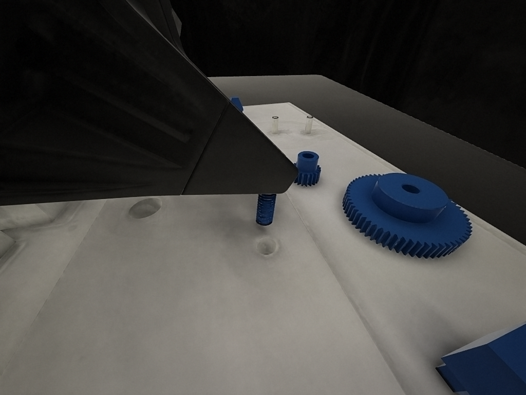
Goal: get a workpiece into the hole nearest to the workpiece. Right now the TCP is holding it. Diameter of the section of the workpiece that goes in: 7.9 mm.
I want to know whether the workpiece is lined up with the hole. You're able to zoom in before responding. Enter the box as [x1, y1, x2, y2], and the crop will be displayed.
[210, 180, 310, 280]
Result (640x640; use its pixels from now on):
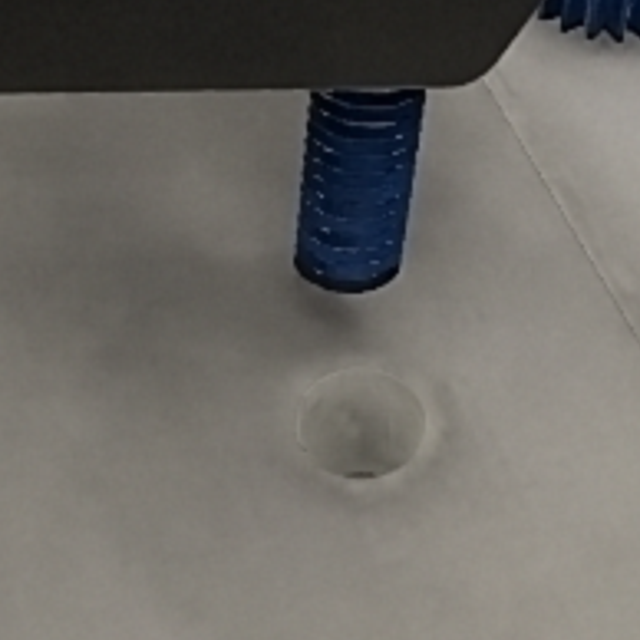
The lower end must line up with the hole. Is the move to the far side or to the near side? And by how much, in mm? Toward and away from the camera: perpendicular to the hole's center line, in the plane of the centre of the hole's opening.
10 mm to the near side
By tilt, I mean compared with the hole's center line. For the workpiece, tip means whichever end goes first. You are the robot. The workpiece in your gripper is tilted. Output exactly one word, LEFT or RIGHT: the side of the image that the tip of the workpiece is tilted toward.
LEFT
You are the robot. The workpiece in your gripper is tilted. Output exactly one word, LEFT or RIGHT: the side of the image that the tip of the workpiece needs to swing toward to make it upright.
RIGHT
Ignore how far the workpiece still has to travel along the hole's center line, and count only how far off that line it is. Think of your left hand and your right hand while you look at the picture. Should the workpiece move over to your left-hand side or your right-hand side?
It should move over to the right-hand side.
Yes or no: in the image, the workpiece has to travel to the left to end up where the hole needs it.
No
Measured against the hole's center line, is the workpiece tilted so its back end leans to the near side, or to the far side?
far side
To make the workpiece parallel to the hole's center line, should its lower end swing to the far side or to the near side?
far side
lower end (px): [347, 261]
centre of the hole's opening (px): [360, 420]
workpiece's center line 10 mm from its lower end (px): [361, 146]
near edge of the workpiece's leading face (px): [348, 296]
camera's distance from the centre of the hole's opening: 8.4 cm
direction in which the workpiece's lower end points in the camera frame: [-0.09, 0.86, 0.49]
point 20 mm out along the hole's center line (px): [359, 220]
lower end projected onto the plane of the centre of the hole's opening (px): [348, 312]
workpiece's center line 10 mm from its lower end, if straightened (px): [345, 161]
